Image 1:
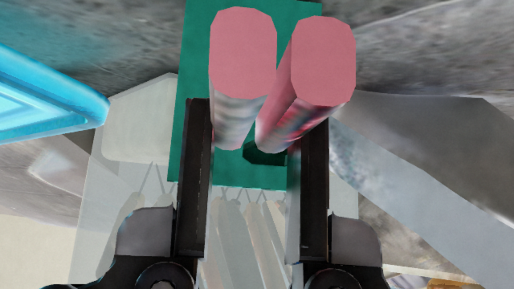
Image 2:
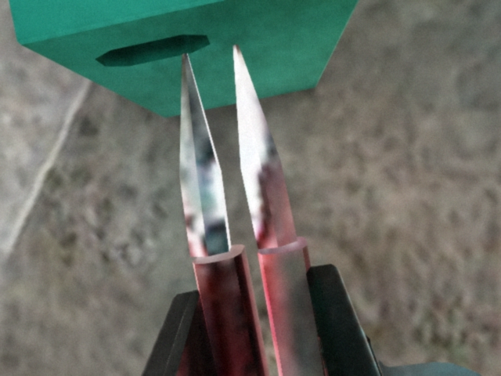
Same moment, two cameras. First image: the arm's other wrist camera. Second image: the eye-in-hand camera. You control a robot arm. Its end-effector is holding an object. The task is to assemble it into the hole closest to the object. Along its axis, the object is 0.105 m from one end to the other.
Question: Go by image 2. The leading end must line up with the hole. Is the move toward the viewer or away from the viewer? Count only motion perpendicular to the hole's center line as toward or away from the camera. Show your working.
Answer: Leading end at [209, 49], hole at [153, 51]
Gap along the axis ≈ 0.7 mm
Pushed straight in, it lands at [209, 45]
Its miss has a component of 2.1 px away from the viewer
Scale that way ≈ 1.84 px/mm
Offset = 2.1 / 1.84 = 1.1 mm
Answer: toward
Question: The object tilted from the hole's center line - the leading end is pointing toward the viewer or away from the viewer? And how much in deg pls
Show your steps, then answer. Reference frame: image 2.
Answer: If it were straight, the object would be seen about 71° from end-on
It's seen about 72° from end-on
Its rear end leans 72 - 71 = 1° away from the viewer, so its leading end points toward the viewer
Answer: toward, 1°
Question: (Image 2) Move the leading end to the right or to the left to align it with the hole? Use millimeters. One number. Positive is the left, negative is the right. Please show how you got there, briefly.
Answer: Leading end at [209, 49], hole at [153, 51]
Gap along the axis ≈ 0.7 mm
Pushed straight in, it lands at [209, 45]
Its miss has a component of 55.4 px to the right
Scale that way ≈ 5.06 px/mm
Offset = 55.4 / 5.06 = 10.9 mm
Answer: 10.9
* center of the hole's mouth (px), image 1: [269, 152]
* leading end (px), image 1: [244, 142]
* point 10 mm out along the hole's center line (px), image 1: [273, 150]
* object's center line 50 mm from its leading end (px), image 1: [256, 119]
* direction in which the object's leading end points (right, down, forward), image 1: [-0.10, 0.13, 0.99]
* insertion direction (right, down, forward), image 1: [-0.09, 0.11, 0.99]
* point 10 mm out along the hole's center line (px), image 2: [163, 102]
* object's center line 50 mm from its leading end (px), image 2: [253, 289]
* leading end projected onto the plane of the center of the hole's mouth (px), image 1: [244, 143]
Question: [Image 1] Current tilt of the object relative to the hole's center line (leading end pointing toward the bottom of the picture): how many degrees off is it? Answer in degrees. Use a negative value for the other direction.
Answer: 1
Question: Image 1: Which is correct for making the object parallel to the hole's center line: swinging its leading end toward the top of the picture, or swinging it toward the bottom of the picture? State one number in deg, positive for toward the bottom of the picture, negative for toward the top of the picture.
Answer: -1
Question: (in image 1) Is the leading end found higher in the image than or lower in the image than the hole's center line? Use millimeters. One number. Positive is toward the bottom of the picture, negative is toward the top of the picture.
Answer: -3.9
